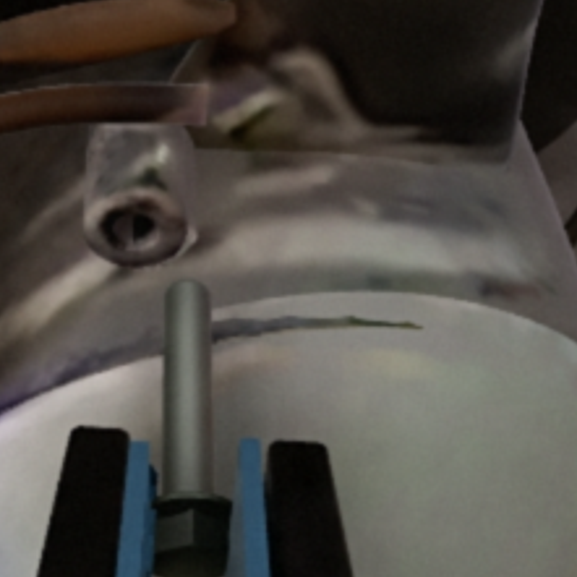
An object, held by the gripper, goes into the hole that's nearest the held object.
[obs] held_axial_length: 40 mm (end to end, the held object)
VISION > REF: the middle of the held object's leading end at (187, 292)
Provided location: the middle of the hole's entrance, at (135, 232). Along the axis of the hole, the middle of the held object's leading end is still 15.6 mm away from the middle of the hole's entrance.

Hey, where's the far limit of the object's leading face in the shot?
(186, 308)
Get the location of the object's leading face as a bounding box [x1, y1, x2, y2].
[164, 276, 210, 308]
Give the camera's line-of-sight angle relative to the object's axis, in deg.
47
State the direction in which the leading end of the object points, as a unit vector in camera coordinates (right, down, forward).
[-0.04, -0.77, 0.64]
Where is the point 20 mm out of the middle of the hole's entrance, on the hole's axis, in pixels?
(131, 340)
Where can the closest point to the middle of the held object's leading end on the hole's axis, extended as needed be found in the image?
(132, 315)
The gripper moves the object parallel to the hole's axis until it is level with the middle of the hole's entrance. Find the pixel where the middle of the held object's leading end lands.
(186, 210)
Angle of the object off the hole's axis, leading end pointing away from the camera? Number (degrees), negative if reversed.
0
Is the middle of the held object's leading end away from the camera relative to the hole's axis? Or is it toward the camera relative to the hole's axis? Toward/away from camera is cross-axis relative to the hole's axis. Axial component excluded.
toward
